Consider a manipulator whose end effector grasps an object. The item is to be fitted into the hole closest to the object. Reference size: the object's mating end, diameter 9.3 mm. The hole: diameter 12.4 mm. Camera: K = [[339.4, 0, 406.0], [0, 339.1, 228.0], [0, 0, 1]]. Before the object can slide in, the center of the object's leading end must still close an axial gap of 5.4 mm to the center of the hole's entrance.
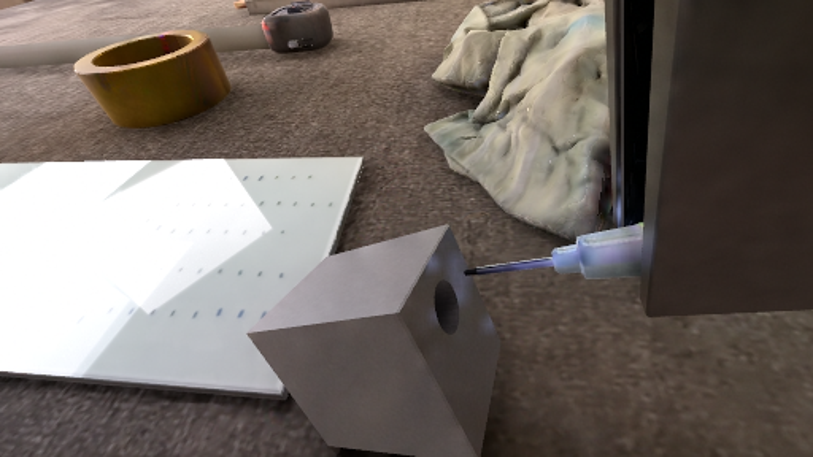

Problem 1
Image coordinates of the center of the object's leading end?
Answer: (463,273)

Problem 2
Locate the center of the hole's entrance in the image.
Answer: (447,306)

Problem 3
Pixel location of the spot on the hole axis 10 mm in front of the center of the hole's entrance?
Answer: (488,301)

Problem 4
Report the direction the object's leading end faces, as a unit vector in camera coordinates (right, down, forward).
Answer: [-0.89, 0.18, 0.42]

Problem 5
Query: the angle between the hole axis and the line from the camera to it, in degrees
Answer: 64 deg

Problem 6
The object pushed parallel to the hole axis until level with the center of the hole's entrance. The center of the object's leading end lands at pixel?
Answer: (442,277)

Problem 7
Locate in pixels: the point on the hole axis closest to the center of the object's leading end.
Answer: (469,303)

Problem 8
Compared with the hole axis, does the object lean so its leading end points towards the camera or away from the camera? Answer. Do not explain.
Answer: Towards

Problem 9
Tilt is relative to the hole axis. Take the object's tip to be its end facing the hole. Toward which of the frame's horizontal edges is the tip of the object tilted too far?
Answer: Toward the top edge

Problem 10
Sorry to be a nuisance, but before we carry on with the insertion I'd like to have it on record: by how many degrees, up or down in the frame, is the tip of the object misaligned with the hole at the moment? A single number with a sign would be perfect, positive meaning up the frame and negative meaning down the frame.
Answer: +3°

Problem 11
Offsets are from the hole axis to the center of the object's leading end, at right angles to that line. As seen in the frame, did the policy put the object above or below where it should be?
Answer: Above

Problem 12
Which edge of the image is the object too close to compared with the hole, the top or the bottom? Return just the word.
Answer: top
